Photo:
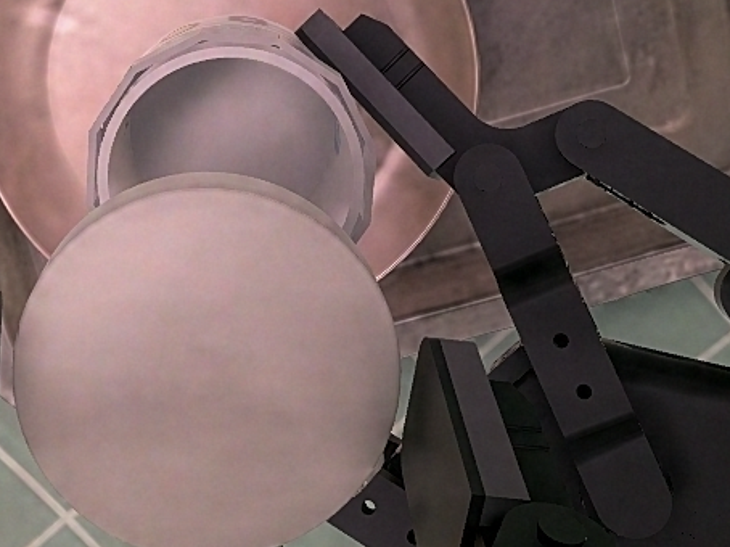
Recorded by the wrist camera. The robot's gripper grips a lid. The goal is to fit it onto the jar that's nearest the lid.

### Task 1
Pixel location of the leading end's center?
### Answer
[218, 359]
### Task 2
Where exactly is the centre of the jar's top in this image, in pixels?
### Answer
[230, 179]
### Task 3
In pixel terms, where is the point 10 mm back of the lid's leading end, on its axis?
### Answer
[218, 384]
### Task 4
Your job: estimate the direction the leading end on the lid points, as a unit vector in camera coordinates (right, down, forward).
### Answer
[0.00, -0.15, 0.99]
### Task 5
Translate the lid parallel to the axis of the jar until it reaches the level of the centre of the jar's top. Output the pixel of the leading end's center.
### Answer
[219, 281]
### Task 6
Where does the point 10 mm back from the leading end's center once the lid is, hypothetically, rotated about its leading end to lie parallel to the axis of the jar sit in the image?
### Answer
[218, 388]
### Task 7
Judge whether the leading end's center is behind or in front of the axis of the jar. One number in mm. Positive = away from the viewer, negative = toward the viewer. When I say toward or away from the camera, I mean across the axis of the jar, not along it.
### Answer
+18
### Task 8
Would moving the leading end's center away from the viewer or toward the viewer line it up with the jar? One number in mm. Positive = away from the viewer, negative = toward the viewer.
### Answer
-18
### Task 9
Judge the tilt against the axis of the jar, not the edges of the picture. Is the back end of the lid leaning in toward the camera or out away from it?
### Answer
toward
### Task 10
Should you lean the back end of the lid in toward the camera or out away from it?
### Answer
away
